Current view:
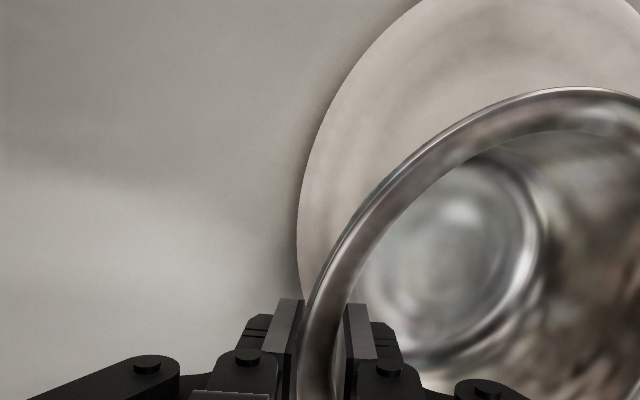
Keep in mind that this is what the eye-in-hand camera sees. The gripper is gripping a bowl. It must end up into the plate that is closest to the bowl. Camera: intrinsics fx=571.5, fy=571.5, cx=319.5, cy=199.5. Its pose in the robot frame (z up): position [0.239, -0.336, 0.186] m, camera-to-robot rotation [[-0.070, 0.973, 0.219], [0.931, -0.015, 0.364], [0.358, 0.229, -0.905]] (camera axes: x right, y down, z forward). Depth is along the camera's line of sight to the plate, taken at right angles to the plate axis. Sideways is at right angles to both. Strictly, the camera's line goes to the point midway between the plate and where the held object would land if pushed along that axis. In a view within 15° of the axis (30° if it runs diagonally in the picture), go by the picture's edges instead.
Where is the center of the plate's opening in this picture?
(521, 213)
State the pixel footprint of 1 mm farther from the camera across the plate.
2.0
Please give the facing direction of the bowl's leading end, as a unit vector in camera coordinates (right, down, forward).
[-0.33, -0.34, 0.88]
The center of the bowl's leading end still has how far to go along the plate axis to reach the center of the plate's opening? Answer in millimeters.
10.7 mm
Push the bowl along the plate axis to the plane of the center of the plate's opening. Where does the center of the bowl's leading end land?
(425, 251)
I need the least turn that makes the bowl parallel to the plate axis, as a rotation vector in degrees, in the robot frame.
[-1, -7, 0]
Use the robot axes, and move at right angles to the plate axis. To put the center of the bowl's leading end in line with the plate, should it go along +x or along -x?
-x
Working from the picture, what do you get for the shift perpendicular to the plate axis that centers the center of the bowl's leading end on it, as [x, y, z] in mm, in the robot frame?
[-13.3, 41.3, 0.0]
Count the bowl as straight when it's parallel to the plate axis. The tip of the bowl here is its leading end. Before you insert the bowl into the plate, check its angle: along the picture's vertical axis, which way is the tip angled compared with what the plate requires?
Up
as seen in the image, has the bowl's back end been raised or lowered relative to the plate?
it's been lowered.
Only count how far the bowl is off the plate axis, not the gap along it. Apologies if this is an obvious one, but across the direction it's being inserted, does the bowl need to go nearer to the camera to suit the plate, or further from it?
further
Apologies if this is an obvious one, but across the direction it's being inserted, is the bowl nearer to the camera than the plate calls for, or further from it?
nearer
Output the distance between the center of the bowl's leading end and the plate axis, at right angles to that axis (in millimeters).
43.4 mm
